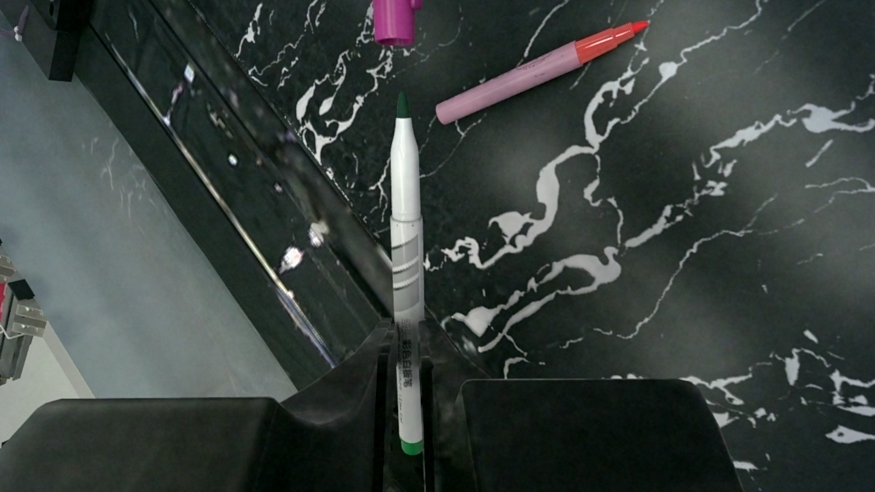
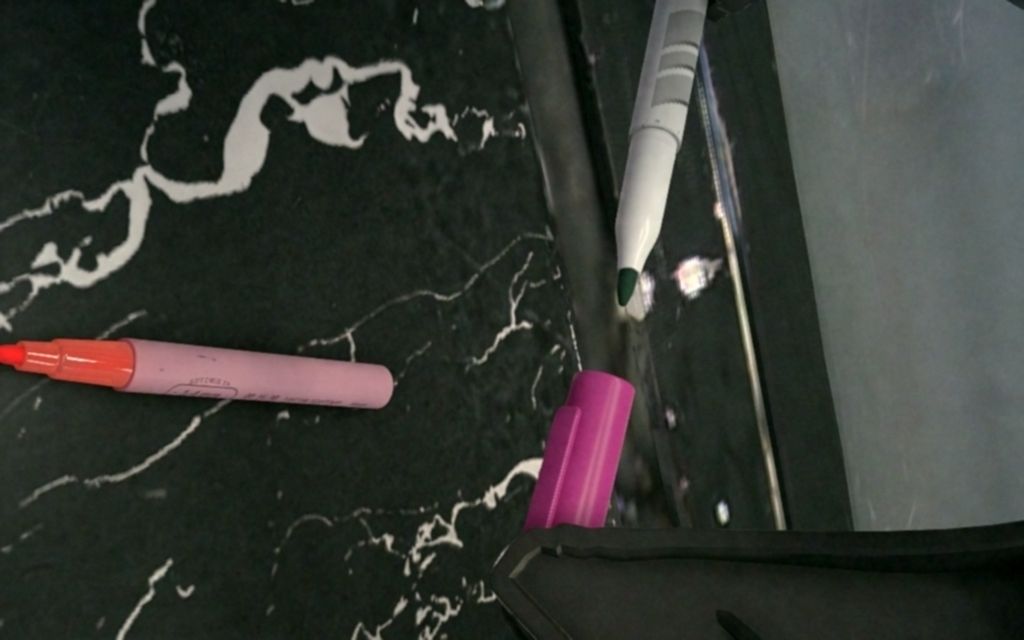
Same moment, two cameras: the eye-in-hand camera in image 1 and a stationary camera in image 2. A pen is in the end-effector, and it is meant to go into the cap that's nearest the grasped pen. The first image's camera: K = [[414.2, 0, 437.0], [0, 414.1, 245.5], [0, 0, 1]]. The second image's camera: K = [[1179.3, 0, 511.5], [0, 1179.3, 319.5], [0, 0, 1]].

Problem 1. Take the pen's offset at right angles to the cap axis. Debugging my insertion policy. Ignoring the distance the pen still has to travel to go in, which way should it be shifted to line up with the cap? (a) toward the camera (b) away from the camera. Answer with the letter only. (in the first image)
b
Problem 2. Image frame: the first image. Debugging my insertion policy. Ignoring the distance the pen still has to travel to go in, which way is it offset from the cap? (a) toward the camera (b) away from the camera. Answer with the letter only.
a
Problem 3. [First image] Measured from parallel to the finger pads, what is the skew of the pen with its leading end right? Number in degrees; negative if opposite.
-0.1
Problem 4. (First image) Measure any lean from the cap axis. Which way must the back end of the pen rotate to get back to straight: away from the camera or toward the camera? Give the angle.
Toward the camera, 8.8°
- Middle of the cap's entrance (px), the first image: [395, 42]
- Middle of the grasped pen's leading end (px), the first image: [402, 91]
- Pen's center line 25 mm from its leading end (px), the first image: [405, 181]
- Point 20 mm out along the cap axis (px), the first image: [397, 119]
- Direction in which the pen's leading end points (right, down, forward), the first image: [0.00, -0.91, -0.42]
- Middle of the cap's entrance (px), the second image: [604, 383]
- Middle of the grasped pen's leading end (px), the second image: [622, 305]
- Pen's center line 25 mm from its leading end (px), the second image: [644, 190]
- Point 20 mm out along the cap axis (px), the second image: [630, 279]
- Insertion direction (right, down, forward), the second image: [-0.26, 0.90, -0.35]
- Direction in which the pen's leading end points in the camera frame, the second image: [-0.21, 0.85, -0.48]
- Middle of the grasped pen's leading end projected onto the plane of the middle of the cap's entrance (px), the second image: [604, 374]
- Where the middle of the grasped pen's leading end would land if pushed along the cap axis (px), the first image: [401, 39]
